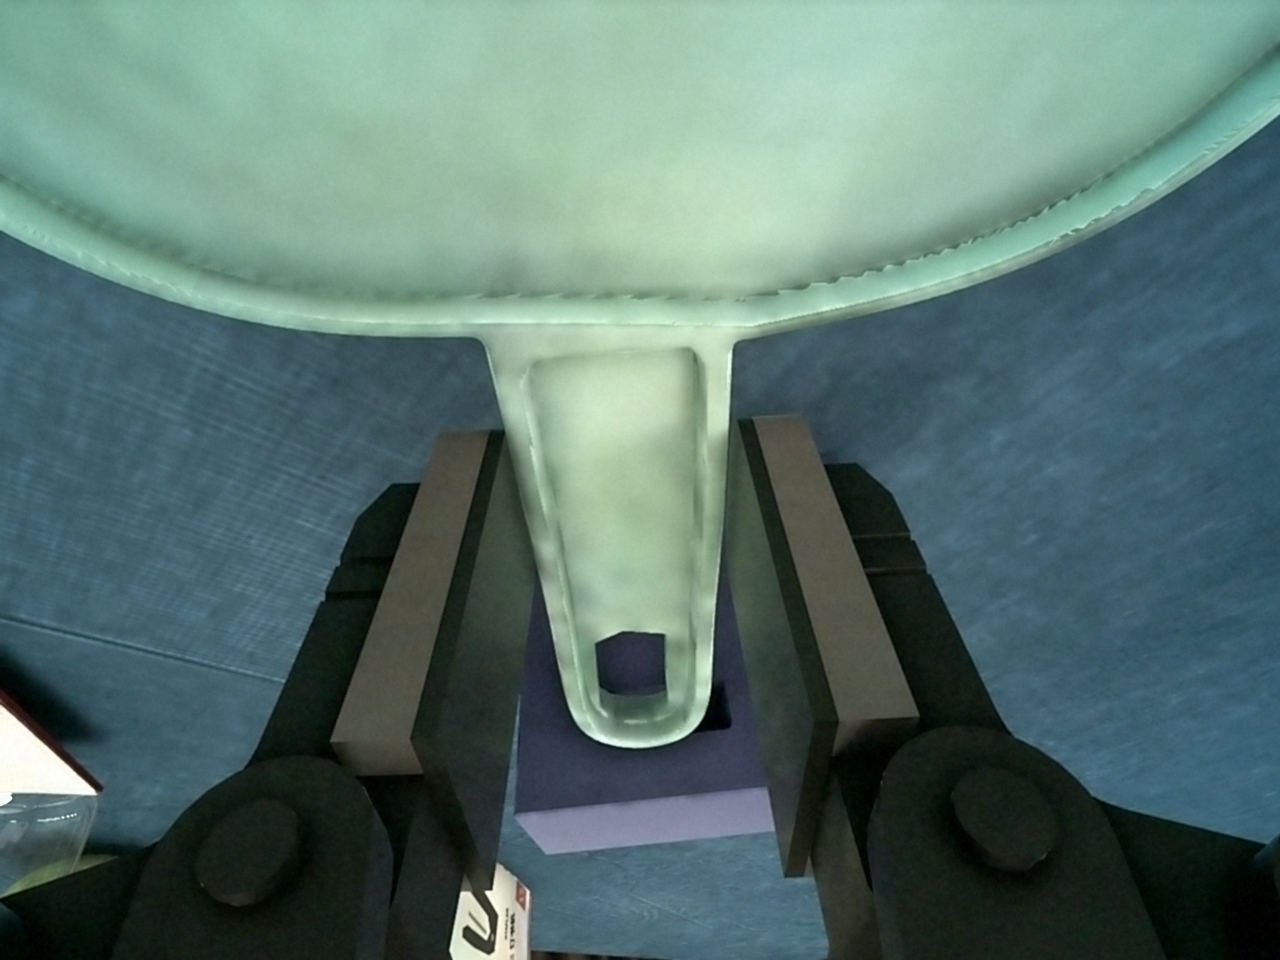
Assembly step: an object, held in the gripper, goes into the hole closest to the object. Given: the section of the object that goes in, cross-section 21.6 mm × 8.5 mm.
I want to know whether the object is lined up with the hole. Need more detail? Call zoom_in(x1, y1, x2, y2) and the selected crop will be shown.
zoom_in(500, 420, 1020, 940)
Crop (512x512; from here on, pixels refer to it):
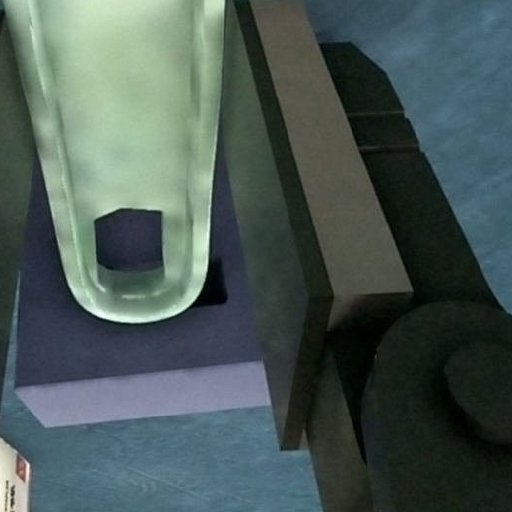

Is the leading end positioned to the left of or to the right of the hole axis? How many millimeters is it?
left, 4.5 mm

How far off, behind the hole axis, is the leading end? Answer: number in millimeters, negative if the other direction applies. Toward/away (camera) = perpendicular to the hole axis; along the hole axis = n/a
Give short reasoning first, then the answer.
Leading end at (138, 301), hole at (161, 285)
Gap along the axis ≈ 2.1 mm
Pushed straight in, it lands at (140, 306)
Its miss has a component of 13.3 px toward the viewer
Scale that way ≈ 5.6 px/mm
Offset = 13.3 / 5.6 = 2.4 mm
So: -2.4

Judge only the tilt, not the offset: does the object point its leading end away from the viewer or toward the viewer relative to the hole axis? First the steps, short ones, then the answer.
Leading end at (138, 301)
50 mm back along its center line: (120, 100)
If it were straight, that would be at (80, 130)
The difference has a component of 19.5 px away from the viewer
At about 6.69 px/mm, that's 19.5 / 6.69 = 2.9 mm
Its rear end leans asin(2.9 / 50) = 3° that way, so its leading end points toward the viewer
So: toward

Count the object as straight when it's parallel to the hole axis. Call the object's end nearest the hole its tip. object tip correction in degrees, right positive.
6

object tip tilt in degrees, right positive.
-6
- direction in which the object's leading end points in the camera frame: [0.05, 0.72, 0.70]
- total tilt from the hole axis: 7°
